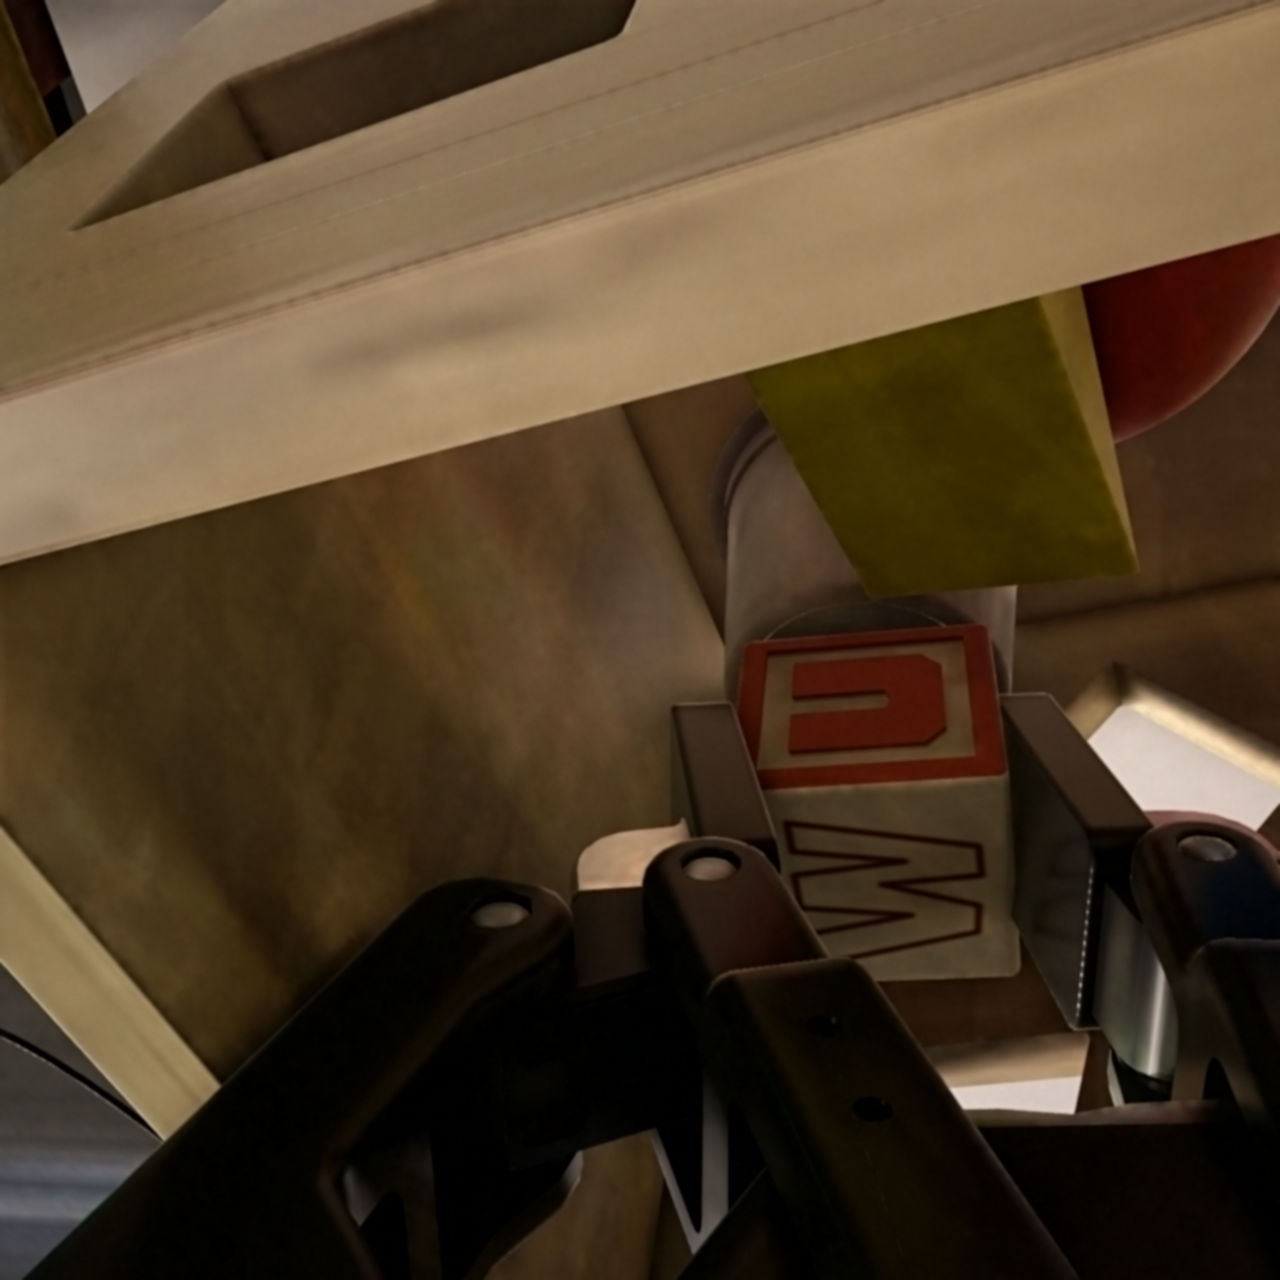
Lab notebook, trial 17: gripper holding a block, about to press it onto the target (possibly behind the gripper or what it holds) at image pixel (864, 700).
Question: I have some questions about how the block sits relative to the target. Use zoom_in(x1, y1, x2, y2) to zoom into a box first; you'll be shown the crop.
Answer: zoom_in(550, 410, 1140, 1000)
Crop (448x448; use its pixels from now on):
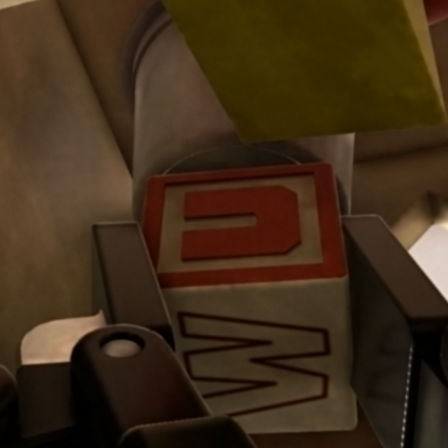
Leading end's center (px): (246, 241)
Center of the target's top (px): (238, 220)
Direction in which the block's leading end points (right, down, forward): [0.12, -0.54, 0.83]
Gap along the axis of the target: 5.7 mm
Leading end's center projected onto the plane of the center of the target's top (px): (247, 219)
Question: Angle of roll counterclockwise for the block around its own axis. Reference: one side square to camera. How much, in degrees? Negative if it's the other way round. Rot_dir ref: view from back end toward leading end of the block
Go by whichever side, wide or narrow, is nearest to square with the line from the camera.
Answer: 4.4
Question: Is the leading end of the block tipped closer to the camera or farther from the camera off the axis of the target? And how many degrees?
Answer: 5.7° farther
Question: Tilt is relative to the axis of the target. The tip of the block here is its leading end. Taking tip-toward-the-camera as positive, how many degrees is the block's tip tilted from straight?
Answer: -5.7 degrees
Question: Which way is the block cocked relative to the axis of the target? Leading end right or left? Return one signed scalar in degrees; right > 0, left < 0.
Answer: -1.9
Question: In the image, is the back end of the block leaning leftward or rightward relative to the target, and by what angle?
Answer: Rightward, 1.9°
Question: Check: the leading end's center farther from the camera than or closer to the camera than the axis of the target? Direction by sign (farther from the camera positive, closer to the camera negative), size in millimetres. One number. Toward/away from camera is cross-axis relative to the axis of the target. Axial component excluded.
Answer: -0.3
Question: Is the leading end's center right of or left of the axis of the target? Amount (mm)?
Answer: 1.5 mm right
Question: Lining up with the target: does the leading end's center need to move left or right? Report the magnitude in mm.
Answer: 1.5 mm left
